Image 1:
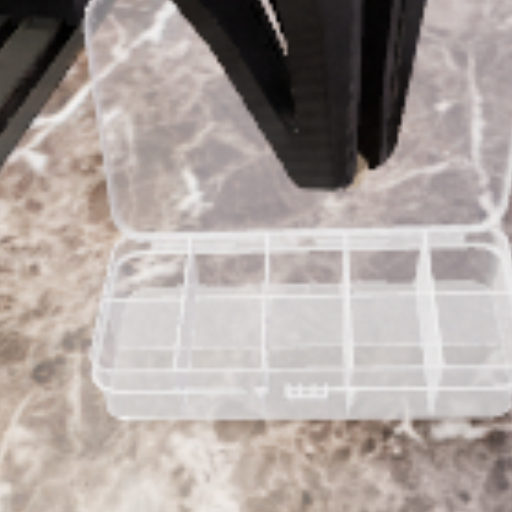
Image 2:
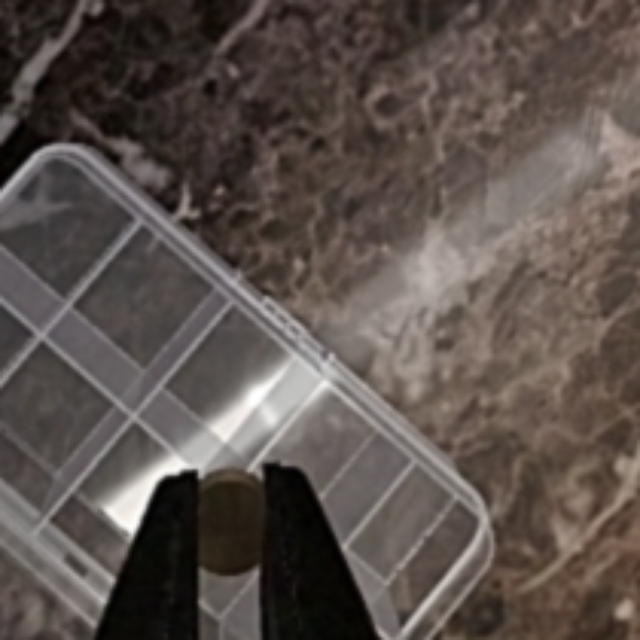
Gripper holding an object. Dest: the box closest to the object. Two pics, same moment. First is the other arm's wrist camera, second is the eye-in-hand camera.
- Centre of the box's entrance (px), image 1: [307, 331]
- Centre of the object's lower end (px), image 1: [339, 180]
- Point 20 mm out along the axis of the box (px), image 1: [308, 271]
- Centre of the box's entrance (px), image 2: [229, 398]
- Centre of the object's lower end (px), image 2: [229, 506]
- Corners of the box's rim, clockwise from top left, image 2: [232, 302], [321, 380], [225, 494], [136, 416]
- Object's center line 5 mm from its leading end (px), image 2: [229, 532]
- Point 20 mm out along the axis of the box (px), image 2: [230, 455]
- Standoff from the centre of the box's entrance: 48.4 mm
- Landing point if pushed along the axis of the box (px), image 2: [227, 349]
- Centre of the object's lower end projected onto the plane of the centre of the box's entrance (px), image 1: [330, 348]

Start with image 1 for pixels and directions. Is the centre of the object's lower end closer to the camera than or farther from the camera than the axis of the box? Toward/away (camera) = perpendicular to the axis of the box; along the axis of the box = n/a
Closer

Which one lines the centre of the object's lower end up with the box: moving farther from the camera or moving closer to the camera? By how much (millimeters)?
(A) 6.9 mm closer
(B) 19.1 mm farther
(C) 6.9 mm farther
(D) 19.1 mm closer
C

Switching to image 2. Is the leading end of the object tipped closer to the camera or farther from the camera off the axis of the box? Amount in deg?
0°
